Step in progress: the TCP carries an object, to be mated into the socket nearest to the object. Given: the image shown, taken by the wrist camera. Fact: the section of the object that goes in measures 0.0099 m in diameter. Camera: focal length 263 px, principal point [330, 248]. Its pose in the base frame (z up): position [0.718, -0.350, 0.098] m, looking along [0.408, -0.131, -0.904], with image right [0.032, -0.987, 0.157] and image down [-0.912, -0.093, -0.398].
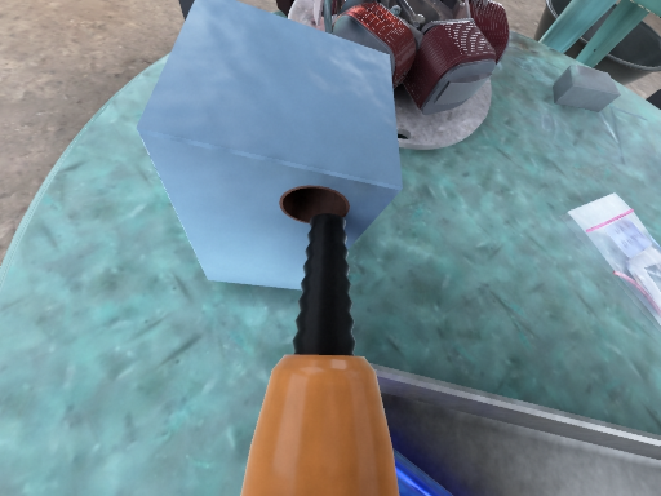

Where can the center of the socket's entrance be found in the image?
[314, 207]
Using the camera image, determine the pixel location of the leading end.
[327, 220]
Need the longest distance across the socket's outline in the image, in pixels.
64
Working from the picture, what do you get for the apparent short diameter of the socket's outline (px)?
35
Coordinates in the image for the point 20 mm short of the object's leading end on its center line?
[324, 331]
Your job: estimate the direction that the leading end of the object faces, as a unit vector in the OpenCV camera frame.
[0.02, -0.92, 0.39]
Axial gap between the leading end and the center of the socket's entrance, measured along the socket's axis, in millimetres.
1.1 mm
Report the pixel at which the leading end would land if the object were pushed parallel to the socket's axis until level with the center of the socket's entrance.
[328, 215]
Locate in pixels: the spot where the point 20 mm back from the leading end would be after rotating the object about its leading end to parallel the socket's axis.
[323, 331]
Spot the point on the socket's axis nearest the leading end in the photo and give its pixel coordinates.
[314, 212]
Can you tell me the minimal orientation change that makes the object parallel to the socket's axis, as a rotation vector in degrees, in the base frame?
[0, 1, -1]
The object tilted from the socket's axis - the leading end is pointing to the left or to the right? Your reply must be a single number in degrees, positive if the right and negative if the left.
-1
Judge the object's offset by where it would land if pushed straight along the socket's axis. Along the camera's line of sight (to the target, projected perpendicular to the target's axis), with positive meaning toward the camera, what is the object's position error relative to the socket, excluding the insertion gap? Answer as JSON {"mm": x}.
{"mm": -2.5}
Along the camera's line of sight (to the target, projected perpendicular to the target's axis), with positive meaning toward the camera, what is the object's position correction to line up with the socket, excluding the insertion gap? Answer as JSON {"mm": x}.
{"mm": 2.5}
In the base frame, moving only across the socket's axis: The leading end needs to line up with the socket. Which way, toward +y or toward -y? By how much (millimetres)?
2.8 mm +y
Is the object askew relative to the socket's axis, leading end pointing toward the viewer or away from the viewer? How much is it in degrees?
1 degree toward
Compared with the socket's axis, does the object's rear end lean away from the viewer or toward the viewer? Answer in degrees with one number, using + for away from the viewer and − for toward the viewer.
1
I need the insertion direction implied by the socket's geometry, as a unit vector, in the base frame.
[1.00, 0.00, 0.00]
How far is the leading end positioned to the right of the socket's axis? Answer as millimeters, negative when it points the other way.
2.5
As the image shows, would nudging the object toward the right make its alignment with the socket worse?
Yes
